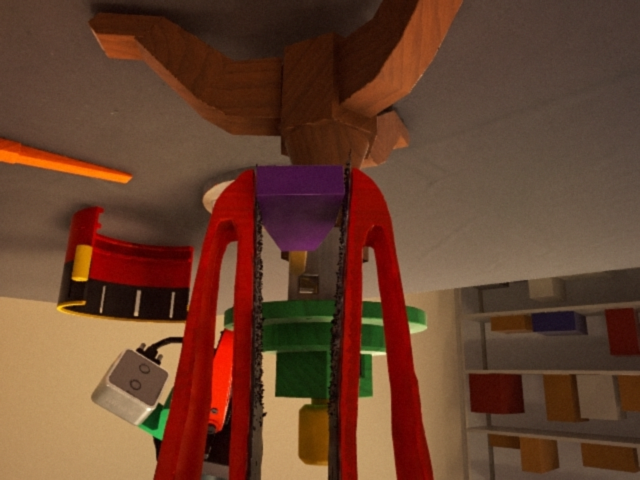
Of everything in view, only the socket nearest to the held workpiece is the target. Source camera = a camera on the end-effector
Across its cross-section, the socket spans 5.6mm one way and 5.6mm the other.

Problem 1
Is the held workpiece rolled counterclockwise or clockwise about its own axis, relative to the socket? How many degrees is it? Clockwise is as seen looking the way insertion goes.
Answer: Counterclockwise, 3°

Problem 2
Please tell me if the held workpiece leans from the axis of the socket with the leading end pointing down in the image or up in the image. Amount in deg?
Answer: 0°

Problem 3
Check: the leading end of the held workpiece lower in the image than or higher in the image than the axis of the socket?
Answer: Higher

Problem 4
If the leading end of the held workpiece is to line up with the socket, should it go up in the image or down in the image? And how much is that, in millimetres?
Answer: Down, 4.9 mm

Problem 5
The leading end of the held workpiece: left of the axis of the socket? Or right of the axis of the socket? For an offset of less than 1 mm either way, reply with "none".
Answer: Left

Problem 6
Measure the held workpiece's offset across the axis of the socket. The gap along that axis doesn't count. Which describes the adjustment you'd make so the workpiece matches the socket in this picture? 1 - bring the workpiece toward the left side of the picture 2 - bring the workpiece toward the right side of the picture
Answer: 2

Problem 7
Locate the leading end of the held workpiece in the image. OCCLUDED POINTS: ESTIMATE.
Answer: (296, 268)

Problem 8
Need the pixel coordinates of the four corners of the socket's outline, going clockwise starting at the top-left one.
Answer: (299, 275), (317, 275), (317, 293), (299, 292)

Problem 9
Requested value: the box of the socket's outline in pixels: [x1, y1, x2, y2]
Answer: [299, 275, 317, 293]

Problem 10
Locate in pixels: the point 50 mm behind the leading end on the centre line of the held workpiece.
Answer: (298, 221)

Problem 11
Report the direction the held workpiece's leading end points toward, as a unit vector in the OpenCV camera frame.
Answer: [-0.05, 0.28, 0.96]

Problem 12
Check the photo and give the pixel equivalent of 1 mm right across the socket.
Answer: 3.1

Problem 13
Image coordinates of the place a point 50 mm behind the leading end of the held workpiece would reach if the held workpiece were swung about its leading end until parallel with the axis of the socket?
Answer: (302, 222)

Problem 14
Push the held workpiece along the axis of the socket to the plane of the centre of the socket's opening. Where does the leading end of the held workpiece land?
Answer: (296, 269)
